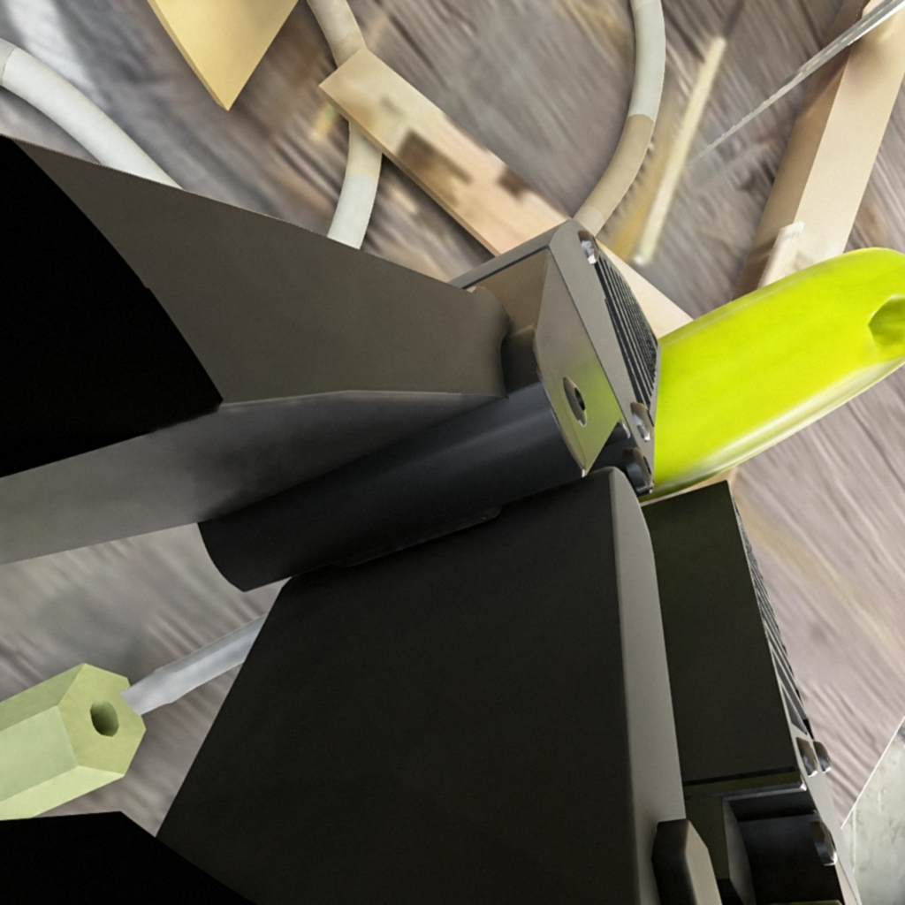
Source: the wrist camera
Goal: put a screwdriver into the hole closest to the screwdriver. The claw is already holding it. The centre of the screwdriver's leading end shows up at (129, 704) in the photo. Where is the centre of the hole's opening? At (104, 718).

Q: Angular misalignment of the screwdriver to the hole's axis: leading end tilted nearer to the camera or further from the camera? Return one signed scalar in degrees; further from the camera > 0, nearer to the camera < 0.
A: -7
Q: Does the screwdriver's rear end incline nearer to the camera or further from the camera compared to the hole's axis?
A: further
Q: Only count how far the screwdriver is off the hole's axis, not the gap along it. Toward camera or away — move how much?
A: 3.5 mm away from the camera.
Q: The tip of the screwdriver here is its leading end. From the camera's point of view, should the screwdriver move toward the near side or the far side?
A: Toward the far side.
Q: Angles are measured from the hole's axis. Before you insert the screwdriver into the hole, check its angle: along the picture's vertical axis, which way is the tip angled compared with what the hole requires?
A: Down
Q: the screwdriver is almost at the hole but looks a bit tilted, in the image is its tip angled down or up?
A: its tip is angled down.
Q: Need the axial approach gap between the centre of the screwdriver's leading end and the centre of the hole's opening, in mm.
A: 8.3
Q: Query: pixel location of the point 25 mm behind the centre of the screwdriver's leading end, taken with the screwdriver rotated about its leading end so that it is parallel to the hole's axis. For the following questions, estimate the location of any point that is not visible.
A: (249, 649)
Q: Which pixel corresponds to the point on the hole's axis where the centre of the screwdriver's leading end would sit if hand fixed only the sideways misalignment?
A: (142, 700)
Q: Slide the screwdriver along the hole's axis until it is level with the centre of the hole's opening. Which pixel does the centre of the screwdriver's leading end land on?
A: (90, 722)
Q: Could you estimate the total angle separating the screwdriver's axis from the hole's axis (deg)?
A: 8
